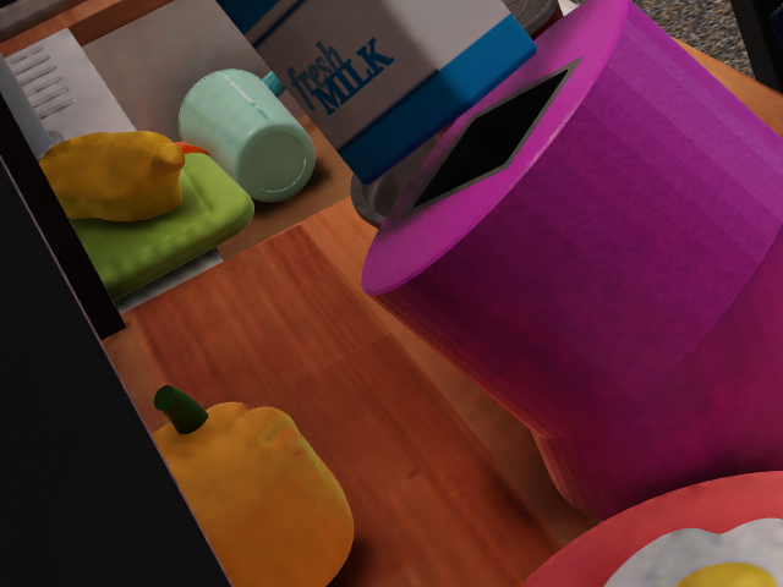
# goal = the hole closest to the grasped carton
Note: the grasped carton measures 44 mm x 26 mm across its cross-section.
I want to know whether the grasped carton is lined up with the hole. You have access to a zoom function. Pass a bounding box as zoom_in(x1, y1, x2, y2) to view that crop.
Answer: zoom_in(280, 0, 610, 330)
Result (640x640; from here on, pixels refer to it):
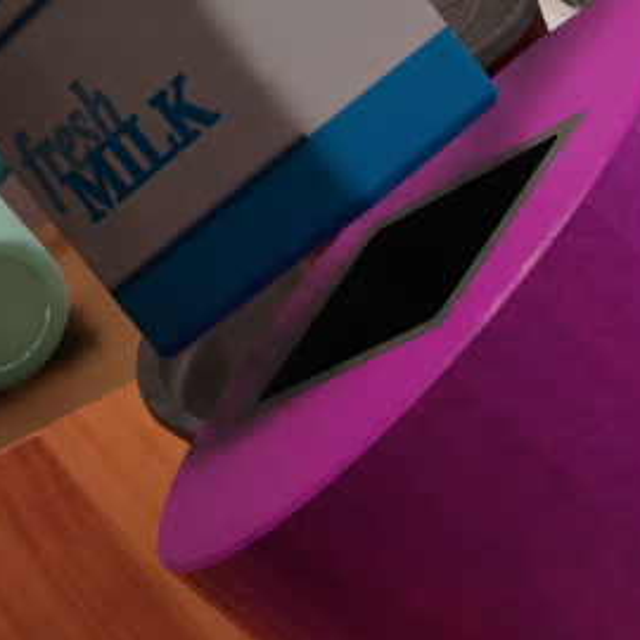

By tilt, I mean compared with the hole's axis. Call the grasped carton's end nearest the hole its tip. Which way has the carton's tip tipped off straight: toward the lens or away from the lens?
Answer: Toward the lens, by 10°.

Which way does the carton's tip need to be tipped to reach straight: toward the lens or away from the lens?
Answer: Away from the lens, by 10°.

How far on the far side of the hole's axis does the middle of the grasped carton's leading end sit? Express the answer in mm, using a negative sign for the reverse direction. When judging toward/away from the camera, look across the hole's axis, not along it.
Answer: +1.5

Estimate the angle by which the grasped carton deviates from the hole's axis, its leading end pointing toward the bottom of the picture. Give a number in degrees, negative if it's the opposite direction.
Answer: +11

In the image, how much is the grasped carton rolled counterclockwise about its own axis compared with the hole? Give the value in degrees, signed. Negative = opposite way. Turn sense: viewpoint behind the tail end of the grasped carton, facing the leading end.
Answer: +13

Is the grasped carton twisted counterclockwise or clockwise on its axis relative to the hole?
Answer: counterclockwise

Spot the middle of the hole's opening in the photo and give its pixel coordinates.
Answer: x=403, y=272

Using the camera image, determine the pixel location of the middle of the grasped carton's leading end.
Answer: x=331, y=234

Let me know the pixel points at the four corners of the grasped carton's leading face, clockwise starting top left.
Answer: x=161, y=369, x=296, y=257, x=509, y=93, x=371, y=209

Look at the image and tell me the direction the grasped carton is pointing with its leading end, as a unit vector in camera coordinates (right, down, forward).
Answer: [0.62, 0.78, 0.07]

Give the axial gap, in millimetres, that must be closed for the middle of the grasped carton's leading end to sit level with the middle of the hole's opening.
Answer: 8.5 mm

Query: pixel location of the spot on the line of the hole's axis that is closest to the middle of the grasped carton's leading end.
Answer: x=345, y=222

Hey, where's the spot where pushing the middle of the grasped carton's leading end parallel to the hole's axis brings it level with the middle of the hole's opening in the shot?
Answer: x=388, y=284
